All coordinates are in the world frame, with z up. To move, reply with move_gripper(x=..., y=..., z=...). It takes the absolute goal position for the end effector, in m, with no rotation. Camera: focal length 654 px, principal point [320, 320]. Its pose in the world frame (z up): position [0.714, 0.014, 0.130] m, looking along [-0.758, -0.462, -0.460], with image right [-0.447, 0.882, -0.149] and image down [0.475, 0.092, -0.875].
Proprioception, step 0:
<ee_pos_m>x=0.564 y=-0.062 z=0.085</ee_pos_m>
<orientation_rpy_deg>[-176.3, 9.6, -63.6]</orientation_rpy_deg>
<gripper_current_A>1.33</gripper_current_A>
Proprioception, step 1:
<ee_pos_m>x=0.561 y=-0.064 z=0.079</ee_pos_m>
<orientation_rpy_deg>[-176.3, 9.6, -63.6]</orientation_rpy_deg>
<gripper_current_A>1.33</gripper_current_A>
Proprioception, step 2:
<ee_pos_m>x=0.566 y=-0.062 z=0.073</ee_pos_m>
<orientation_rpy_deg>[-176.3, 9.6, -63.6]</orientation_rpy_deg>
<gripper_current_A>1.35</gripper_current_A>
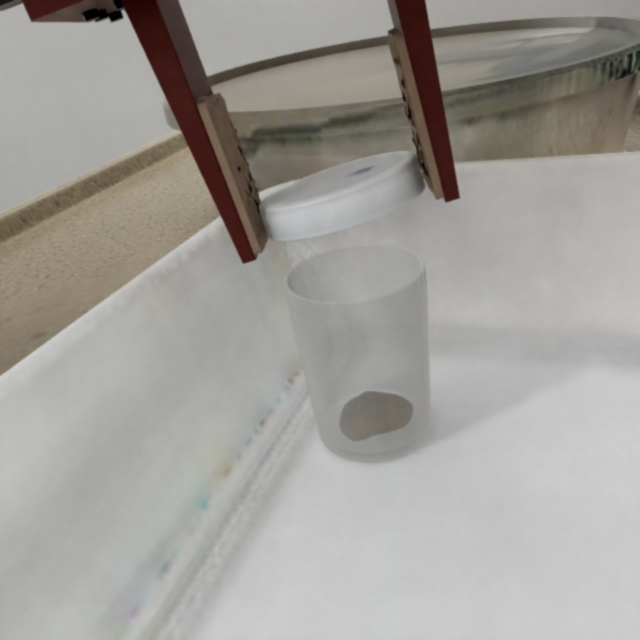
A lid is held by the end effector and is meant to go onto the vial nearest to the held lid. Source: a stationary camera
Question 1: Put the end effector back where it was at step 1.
move_gripper(x=0.561, y=-0.064, z=0.079)
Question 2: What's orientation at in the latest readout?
[-176.3, 9.6, -63.6]
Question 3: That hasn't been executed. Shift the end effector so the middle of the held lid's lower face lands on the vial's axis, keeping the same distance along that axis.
move_gripper(x=0.566, y=-0.062, z=0.073)
